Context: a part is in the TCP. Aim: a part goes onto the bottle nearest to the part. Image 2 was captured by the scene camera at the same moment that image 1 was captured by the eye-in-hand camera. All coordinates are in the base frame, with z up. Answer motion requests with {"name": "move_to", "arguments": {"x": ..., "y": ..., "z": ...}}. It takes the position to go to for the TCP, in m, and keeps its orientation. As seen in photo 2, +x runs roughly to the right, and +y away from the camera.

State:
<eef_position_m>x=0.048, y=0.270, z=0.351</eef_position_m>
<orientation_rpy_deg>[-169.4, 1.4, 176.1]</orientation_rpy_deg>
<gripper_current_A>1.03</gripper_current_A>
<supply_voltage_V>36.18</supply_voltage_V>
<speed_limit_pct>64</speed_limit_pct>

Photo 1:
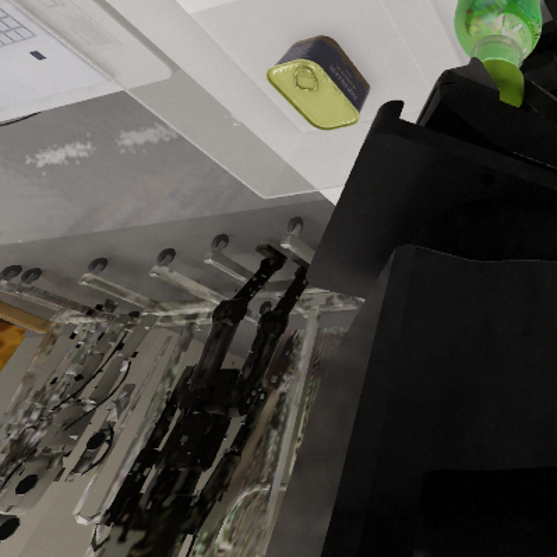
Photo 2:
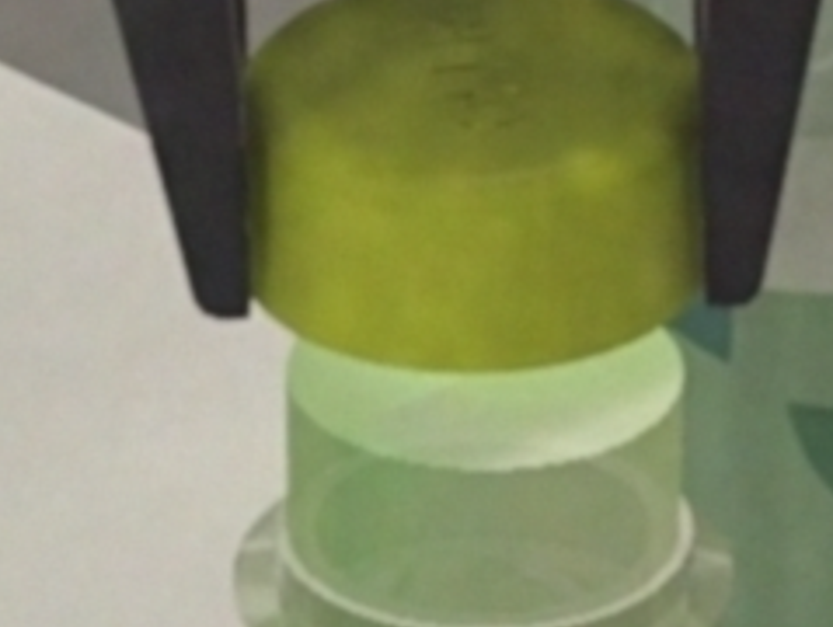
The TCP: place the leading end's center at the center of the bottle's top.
{"name": "move_to", "arguments": {"x": 0.048, "y": 0.268, "z": 0.344}}

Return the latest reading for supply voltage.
36.18 V
